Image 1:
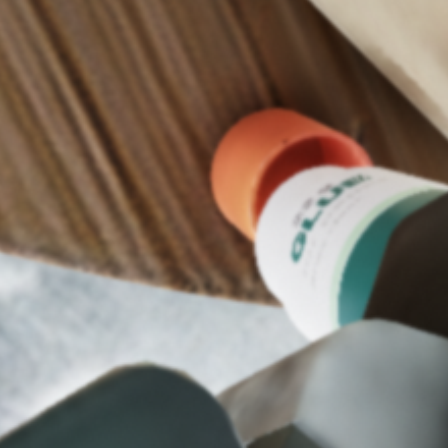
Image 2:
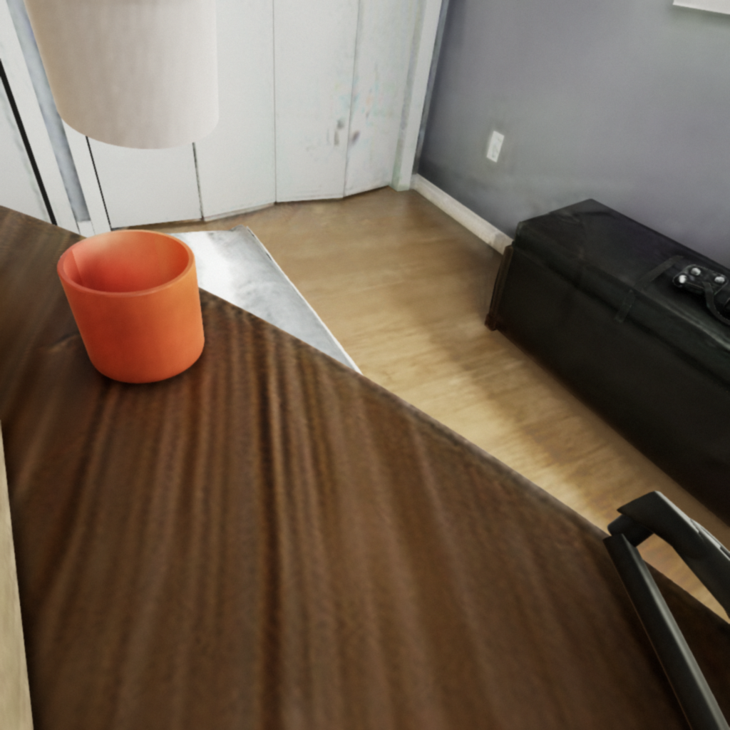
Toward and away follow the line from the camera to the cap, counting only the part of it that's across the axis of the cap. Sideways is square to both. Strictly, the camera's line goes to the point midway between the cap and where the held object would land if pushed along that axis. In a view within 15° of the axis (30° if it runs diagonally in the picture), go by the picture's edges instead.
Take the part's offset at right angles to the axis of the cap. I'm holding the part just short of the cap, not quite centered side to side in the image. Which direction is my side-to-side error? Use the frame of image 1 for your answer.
Leftward.

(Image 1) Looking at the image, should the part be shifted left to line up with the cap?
No

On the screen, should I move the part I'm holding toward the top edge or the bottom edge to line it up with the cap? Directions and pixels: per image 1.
bottom

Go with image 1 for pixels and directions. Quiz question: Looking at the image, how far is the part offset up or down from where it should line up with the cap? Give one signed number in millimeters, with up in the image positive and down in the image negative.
+2.8 mm

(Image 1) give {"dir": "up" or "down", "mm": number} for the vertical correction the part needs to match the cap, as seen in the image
{"dir": "down", "mm": 2.8}

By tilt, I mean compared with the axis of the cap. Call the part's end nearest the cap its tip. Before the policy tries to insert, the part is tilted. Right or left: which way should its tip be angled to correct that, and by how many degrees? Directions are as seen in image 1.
Left, 7 degrees

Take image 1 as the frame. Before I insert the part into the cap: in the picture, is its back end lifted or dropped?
Lifted

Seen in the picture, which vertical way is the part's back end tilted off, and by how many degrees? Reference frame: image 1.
Up, 9°

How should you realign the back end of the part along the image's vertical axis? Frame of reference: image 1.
Tilt it down
